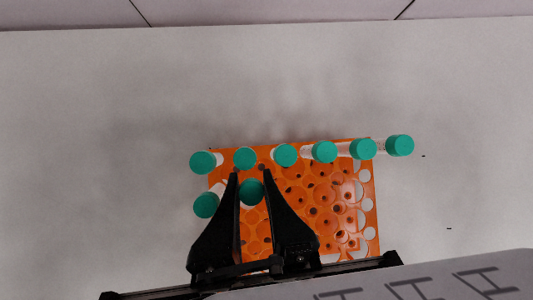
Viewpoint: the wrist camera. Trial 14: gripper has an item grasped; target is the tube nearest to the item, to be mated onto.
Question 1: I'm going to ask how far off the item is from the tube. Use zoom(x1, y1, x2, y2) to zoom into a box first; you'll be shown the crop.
zoom(200, 150, 300, 250)
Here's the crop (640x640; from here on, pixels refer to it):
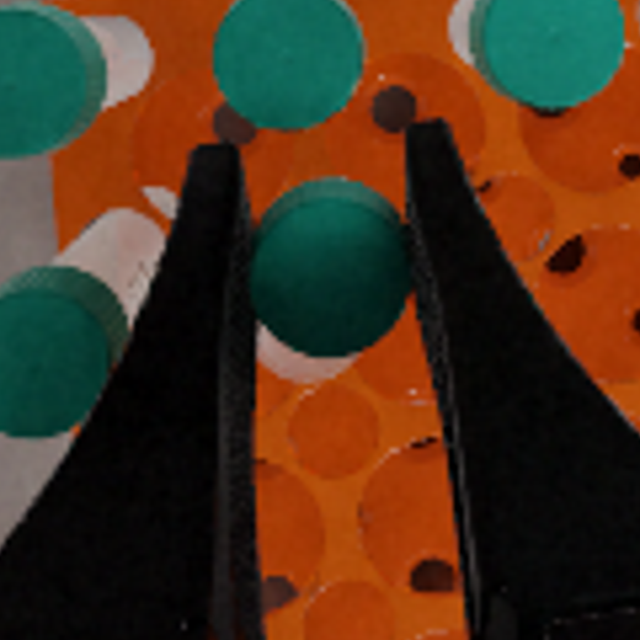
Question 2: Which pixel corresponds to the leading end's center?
(331, 258)
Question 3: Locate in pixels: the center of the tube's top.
(308, 319)
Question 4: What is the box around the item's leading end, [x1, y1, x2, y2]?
[249, 177, 412, 339]
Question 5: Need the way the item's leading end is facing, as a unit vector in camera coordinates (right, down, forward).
[-0.07, 0.00, 1.00]
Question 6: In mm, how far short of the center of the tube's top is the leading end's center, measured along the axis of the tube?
Unclear when looking along the axis: probably 0 to 16 mm. A look from the side would help.
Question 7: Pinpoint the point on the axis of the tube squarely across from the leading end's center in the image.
(307, 325)
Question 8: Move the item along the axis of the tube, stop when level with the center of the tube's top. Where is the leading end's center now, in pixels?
(331, 254)
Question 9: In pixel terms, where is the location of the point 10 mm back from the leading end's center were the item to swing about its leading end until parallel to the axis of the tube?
(331, 276)
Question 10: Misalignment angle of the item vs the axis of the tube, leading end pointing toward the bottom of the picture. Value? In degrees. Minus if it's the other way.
-1
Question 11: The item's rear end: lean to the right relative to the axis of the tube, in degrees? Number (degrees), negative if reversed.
0
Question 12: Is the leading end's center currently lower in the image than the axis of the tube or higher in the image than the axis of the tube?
Higher
